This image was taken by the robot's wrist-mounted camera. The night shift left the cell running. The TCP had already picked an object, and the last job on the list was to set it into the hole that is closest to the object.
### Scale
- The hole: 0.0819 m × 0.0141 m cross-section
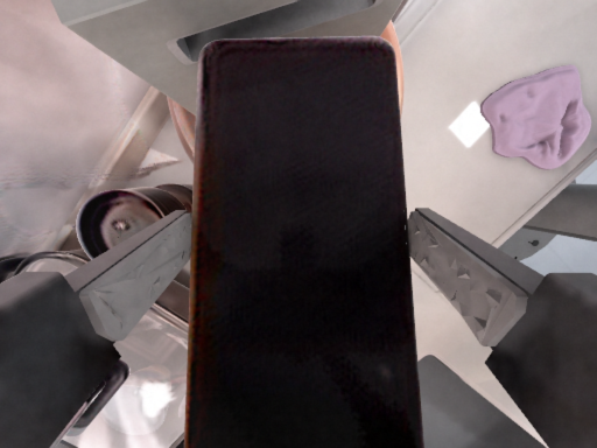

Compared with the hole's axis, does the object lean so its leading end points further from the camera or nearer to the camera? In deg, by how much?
21 degrees further
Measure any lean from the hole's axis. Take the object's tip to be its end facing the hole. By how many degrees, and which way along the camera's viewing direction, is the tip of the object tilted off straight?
21° away from the camera
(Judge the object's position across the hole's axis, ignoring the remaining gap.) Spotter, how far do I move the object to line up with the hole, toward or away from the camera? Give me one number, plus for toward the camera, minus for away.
+0.9 mm
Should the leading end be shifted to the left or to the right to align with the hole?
Left
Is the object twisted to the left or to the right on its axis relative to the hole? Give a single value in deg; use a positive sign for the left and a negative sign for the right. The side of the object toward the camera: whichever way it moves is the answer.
0
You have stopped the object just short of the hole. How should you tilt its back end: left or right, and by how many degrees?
Right, 12°
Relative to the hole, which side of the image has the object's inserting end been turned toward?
Right
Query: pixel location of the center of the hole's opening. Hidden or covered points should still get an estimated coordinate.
(281, 22)
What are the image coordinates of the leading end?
(295, 45)
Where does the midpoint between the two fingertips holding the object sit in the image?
(299, 229)
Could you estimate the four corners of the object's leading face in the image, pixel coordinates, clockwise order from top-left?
(207, 37), (383, 32), (375, 53), (217, 58)
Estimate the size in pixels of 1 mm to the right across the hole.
2.6
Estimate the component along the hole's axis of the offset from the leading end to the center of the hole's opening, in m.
0.0091
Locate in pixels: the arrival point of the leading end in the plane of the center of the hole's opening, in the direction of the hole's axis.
(289, 20)
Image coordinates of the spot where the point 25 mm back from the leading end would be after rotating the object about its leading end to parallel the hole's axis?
(311, 110)
